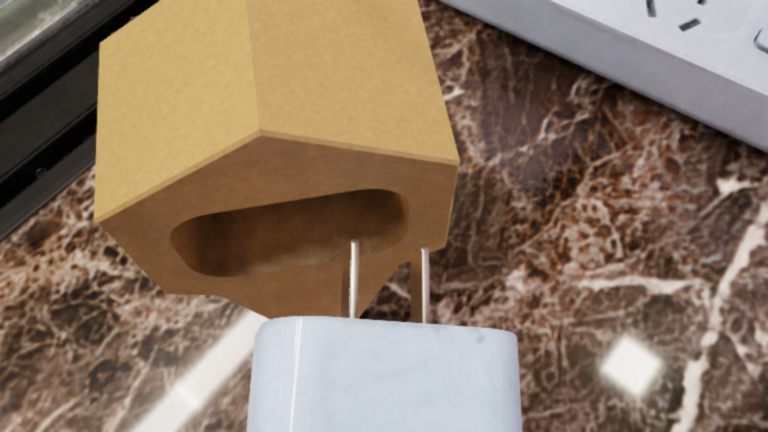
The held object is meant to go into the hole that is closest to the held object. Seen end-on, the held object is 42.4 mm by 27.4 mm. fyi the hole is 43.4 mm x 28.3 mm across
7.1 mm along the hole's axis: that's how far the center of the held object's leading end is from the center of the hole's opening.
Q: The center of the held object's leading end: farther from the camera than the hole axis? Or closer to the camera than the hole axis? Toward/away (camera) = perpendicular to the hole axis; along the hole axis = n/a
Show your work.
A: Leading end at (385, 246), hole at (295, 237)
Gap along the axis ≈ 7.1 mm
Pushed straight in, it lands at (379, 211)
Its miss has a component of 12.6 px closer to the camera
Scale that way ≈ 2.38 px/mm
Offset = 12.6 / 2.38 = 5.3 mm
Final answer: closer
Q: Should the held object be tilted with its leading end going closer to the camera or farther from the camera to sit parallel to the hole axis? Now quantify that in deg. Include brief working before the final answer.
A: If it were straight, the held object would be seen about 66° from end-on
It's seen about 72° from end-on
Its tail end leans 72 - 66 = 6° farther from the camera, so its leading end points closer to the camera
Final answer: farther, 6°
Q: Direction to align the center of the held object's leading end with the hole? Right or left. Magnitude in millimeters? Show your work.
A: Leading end at (385, 246), hole at (295, 237)
Gap along the axis ≈ 7.1 mm
Pushed straight in, it lands at (379, 211)
Its miss has a component of 86.6 px right
Scale that way ≈ 5.4 px/mm
Offset = 86.6 / 5.4 = 16.0 mm
Final answer: left, 16.0 mm
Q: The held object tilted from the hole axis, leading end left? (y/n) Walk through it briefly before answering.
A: Leading end at (385, 246)
20 mm back along its center line: (384, 360)
If it were straight, that would be at (406, 356)
The difference has a component of 22.3 px left
At about 6.03 px/mm, that's 22.3 / 6.03 = 3.7 mm
Its tail end leans asin(3.7 / 20) = 11° that way, so its leading end points right
Final answer: no
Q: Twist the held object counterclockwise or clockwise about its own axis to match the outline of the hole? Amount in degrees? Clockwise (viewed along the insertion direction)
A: counterclockwise, 17°
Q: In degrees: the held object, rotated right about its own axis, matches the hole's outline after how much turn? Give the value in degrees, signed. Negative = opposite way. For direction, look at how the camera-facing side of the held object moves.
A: -17
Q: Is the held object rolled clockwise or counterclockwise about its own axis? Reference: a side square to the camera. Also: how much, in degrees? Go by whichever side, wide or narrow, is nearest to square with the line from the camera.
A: clockwise, 16°
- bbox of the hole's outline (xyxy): [169, 189, 408, 276]
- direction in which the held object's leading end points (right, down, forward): [0.02, -0.94, 0.35]
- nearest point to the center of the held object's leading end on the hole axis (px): (299, 271)
